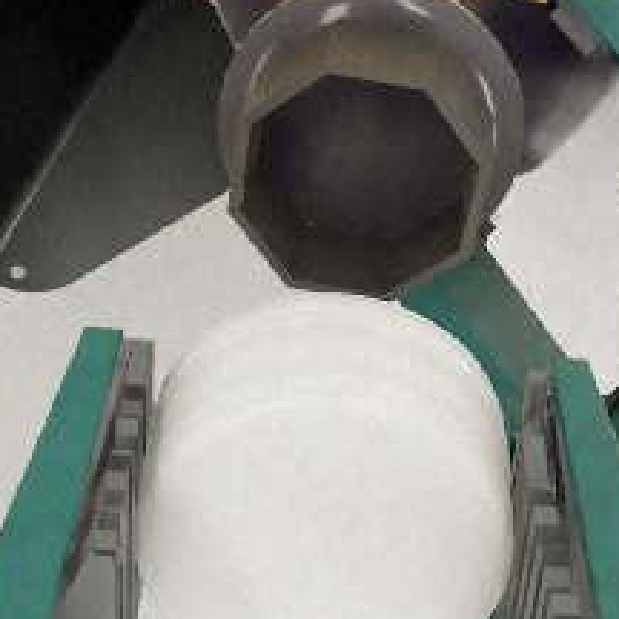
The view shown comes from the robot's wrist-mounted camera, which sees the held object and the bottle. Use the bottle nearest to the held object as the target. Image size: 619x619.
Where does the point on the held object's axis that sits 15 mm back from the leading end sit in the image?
(322, 532)
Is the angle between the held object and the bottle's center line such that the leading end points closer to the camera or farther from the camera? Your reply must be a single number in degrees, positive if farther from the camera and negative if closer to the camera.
-1
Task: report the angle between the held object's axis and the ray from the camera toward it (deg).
35°
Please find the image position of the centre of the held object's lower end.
(327, 442)
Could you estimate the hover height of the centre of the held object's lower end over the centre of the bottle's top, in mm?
31 mm
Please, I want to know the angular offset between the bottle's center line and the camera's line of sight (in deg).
25°
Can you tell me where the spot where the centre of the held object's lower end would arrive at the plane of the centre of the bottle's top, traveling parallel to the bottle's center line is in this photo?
(350, 299)
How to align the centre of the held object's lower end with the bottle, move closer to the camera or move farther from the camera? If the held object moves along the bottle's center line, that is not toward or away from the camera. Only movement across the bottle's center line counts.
Closer
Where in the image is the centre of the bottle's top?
(355, 189)
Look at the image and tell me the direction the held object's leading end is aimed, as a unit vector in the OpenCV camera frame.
[0.07, -0.54, 0.84]
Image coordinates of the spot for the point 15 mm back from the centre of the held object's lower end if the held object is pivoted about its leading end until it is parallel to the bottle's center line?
(312, 529)
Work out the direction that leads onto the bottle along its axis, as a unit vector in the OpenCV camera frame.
[0.14, -0.52, 0.84]
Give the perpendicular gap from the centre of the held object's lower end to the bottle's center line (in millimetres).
15 mm
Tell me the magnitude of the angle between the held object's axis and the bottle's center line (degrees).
4°
